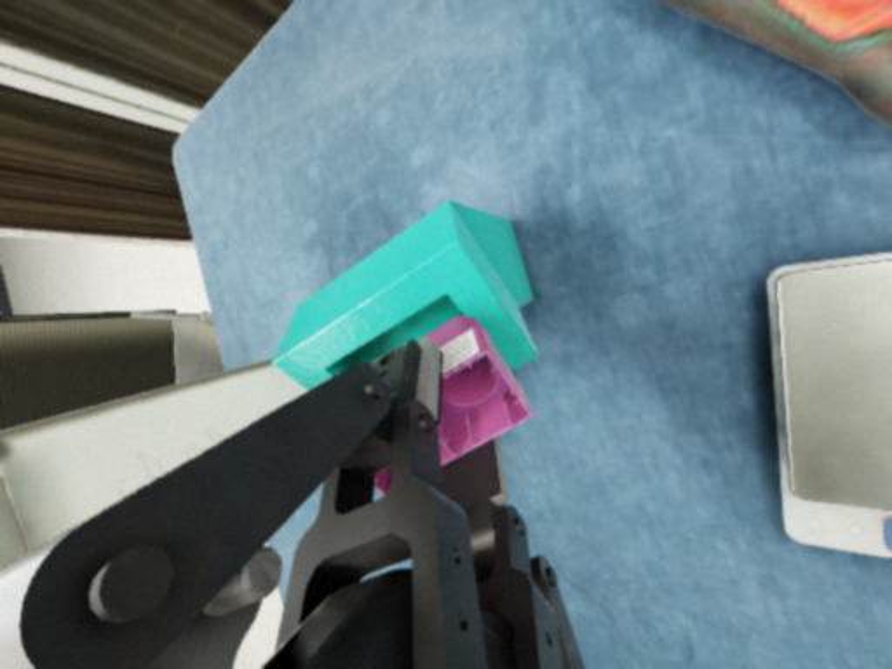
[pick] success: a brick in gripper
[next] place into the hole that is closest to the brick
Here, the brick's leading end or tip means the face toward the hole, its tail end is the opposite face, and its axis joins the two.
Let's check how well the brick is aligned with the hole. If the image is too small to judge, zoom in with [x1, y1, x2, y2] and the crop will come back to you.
[260, 160, 590, 490]
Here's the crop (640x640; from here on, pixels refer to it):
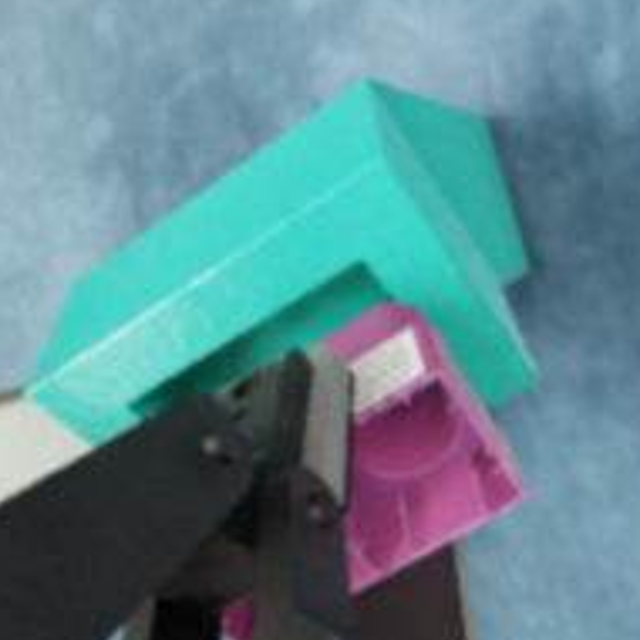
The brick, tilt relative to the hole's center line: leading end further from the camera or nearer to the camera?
Further
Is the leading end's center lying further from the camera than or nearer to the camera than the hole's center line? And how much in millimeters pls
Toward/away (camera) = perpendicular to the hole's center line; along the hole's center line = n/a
1.4 mm further
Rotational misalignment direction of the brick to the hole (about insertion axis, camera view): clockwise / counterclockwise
clockwise
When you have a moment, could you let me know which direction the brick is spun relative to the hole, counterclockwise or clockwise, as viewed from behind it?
Clockwise
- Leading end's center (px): (324, 407)
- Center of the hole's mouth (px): (284, 384)
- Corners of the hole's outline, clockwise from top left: (124, 405), (361, 258), (444, 363), (221, 485)
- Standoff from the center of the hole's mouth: 6.2 mm
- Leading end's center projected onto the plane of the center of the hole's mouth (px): (323, 388)
